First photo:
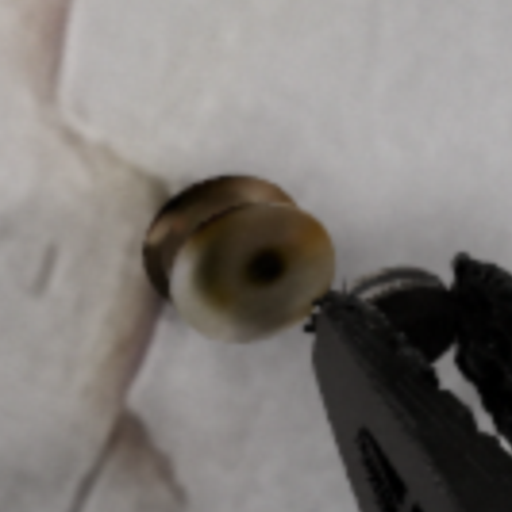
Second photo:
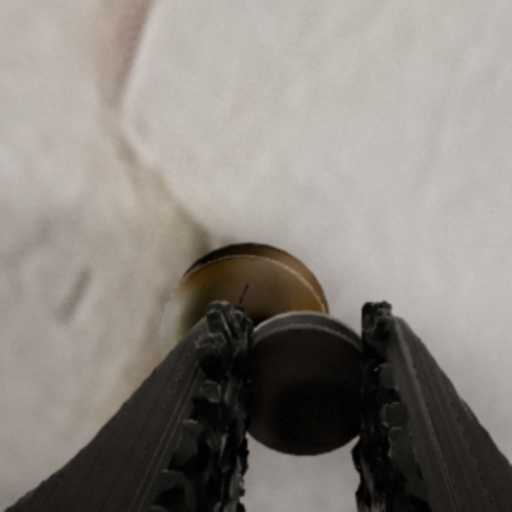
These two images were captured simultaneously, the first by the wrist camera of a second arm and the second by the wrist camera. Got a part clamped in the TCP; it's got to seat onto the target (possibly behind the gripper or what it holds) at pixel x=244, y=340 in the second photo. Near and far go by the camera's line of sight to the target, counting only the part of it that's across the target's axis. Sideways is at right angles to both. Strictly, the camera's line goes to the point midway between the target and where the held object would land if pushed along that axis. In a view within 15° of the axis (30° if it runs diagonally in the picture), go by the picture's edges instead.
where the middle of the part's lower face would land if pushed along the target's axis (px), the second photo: (306, 330)
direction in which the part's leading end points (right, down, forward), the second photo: [0.01, -0.28, 0.96]
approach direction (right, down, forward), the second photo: [0.00, -0.11, 0.99]
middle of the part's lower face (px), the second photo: (304, 374)
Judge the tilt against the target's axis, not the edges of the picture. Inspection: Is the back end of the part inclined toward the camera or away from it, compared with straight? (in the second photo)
The back end is inclined 10° away from the camera.
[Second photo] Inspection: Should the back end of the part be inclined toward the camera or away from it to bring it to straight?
The back end should be inclined 10° toward the camera.
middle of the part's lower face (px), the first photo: (381, 312)
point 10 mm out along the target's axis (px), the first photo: (295, 315)
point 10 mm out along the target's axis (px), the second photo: (237, 368)
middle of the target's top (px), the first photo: (254, 275)
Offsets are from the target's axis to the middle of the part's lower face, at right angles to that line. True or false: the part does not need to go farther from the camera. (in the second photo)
False
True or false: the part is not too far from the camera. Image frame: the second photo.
True
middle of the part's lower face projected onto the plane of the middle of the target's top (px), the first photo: (312, 249)
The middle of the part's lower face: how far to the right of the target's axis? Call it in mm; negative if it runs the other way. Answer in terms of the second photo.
8.2
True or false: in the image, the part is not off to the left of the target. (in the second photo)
True
